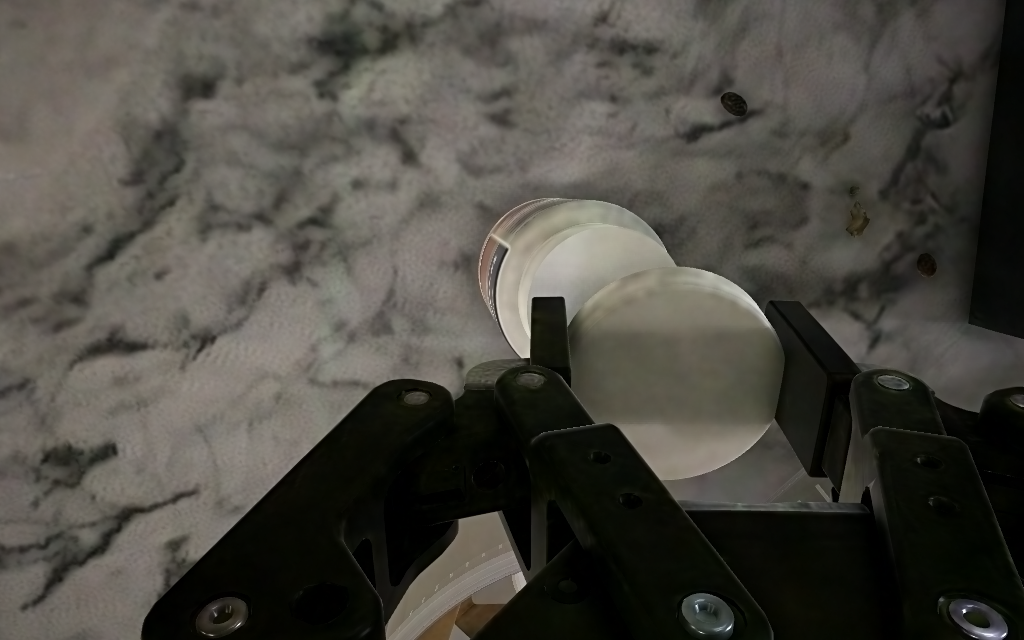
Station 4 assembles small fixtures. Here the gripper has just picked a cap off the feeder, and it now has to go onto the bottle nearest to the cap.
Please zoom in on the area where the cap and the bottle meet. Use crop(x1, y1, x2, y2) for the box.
crop(440, 190, 820, 570)
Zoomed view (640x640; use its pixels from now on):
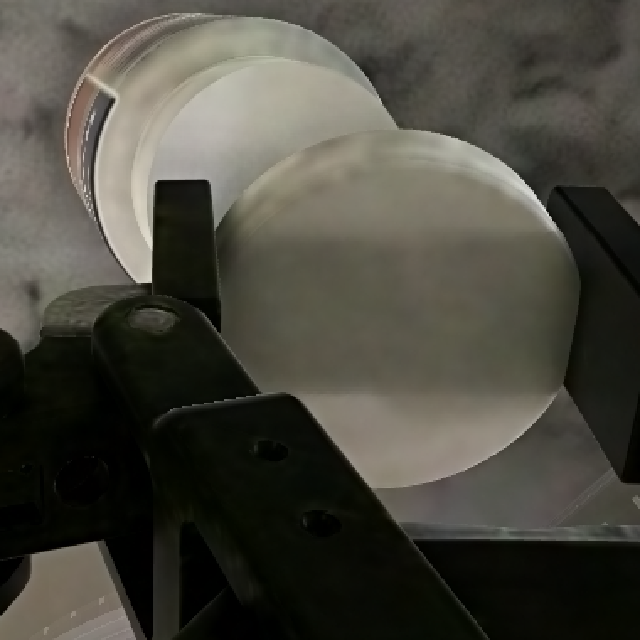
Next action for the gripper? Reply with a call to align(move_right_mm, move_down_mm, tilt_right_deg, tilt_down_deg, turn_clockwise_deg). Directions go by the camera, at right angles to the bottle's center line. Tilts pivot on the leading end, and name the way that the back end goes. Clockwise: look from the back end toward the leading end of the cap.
align(-6.2, -8.5, 7, -16, 0)
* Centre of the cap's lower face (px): (376,295)
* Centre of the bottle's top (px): (281,198)
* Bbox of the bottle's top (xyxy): [145, 60, 414, 331]
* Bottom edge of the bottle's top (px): (278,332)
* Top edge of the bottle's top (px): (284,60)
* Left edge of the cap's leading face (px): (196,290)
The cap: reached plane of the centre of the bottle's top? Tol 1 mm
No
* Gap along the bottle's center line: 28 mm
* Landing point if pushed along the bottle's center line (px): (320,253)
